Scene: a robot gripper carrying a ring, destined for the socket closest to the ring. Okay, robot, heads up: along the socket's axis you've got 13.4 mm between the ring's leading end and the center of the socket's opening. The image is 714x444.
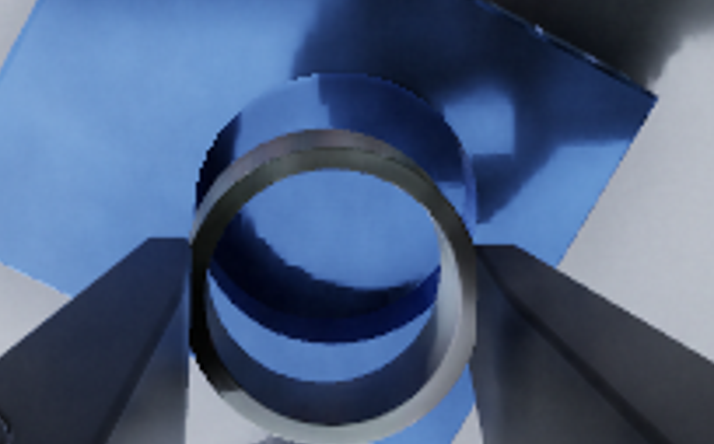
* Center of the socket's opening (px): (336, 210)
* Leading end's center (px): (324, 265)
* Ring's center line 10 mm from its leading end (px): (332, 296)
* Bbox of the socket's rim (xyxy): [194, 72, 477, 344]
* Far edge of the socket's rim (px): (371, 339)
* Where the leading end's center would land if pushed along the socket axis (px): (311, 216)
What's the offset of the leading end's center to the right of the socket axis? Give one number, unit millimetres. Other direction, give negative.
-2.7
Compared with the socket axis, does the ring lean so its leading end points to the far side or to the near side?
Far side
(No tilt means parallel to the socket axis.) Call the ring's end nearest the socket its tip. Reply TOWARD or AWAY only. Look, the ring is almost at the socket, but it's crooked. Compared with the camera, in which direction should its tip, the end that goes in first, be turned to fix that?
TOWARD
